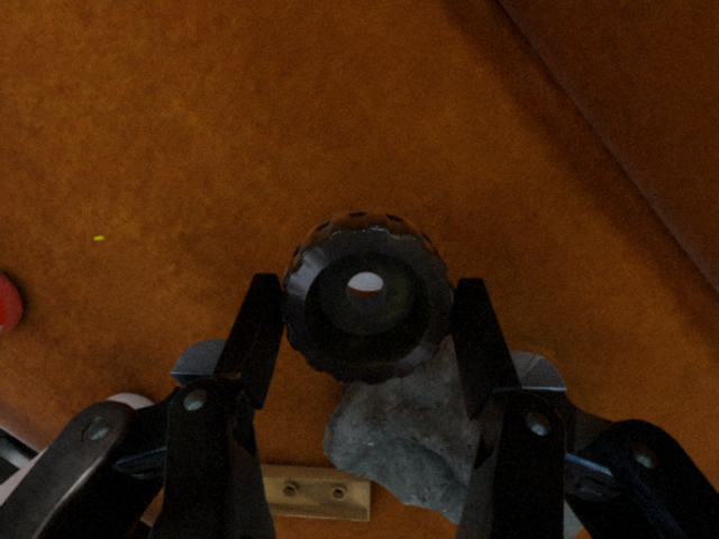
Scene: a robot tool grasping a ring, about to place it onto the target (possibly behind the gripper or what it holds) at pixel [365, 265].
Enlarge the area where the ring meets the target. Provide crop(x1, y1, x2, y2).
crop(240, 150, 500, 410)
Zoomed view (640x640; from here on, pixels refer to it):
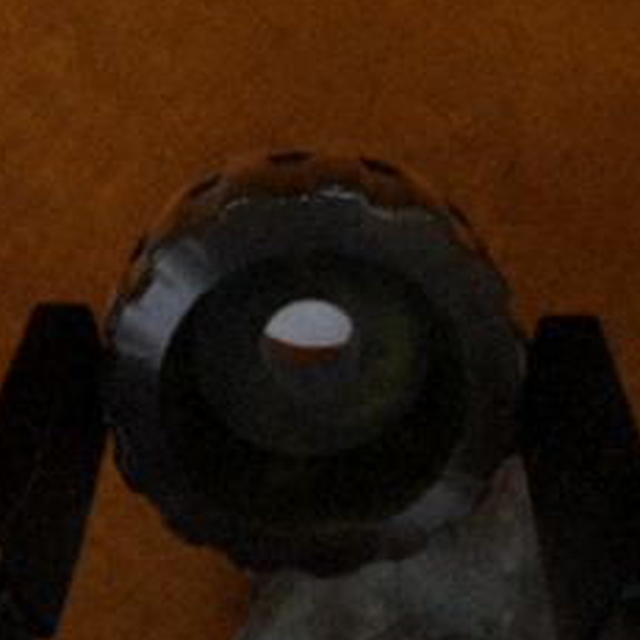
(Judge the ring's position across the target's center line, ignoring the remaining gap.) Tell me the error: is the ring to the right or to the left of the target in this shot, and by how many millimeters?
To the right, 1.4 millimeters
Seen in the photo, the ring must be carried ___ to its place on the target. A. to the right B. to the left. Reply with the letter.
B
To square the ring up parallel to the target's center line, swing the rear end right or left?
Left
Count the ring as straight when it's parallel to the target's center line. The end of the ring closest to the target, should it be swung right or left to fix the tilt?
It should be swung right.
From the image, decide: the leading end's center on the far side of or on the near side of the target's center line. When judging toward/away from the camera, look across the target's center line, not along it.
Far side
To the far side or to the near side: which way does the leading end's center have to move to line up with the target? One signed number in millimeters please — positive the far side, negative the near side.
-3.7
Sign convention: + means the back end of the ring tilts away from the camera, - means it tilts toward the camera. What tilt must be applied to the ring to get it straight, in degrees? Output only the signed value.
+2
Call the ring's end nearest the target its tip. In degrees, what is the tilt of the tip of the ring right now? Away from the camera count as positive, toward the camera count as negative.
+2°
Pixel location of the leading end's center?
(307, 320)
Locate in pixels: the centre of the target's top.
(308, 283)
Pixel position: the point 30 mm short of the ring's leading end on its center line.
(314, 396)
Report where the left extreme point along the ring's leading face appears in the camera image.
(129, 284)
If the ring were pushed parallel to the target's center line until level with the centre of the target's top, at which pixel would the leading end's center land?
(311, 303)
